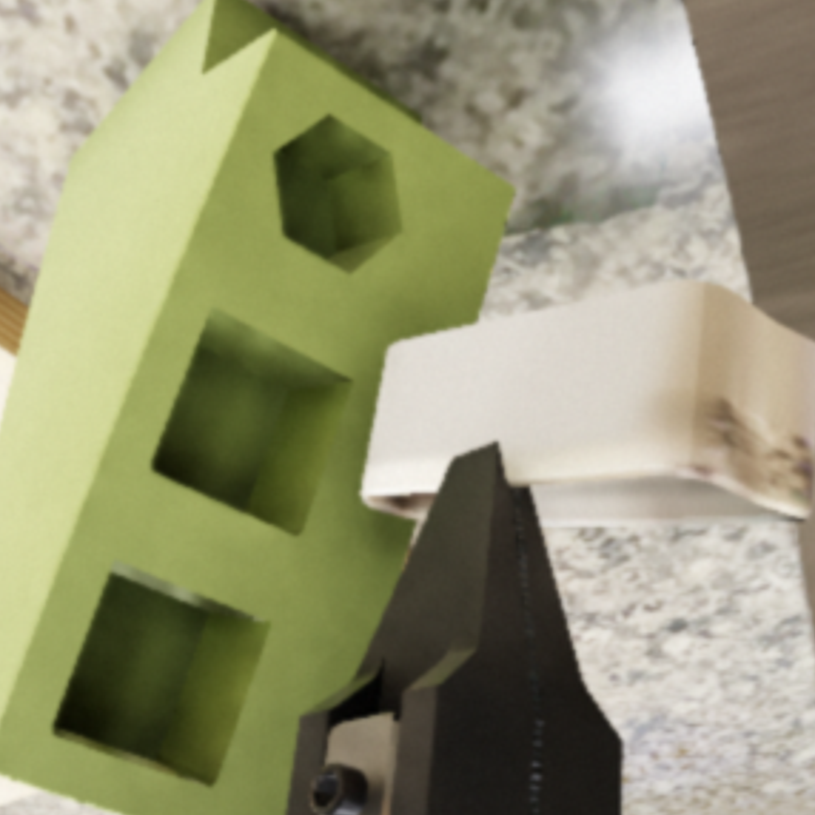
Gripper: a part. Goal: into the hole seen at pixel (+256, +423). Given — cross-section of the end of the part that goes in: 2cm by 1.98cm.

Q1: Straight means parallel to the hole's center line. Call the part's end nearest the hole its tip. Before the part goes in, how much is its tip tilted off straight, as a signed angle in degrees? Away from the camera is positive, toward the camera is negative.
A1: -7°
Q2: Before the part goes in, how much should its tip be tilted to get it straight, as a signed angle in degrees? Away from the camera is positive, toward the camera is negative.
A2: +7°
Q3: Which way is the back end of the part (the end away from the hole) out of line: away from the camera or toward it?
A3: Away from the camera
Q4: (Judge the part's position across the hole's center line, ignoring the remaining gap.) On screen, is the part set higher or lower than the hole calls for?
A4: lower
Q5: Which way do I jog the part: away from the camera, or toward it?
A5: toward
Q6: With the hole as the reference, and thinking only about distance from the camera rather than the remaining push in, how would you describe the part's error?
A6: Further from the camera than the target
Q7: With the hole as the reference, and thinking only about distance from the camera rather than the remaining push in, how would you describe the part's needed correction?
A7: Closer to the camera
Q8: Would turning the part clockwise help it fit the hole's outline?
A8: Yes.
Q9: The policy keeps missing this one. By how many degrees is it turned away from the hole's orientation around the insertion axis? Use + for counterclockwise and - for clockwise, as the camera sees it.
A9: 7°
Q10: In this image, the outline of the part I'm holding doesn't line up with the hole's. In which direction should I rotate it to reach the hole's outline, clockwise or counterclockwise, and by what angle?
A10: Clockwise, 7°.
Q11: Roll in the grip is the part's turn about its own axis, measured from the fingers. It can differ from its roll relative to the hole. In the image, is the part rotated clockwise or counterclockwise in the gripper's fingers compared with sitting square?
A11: counterclockwise
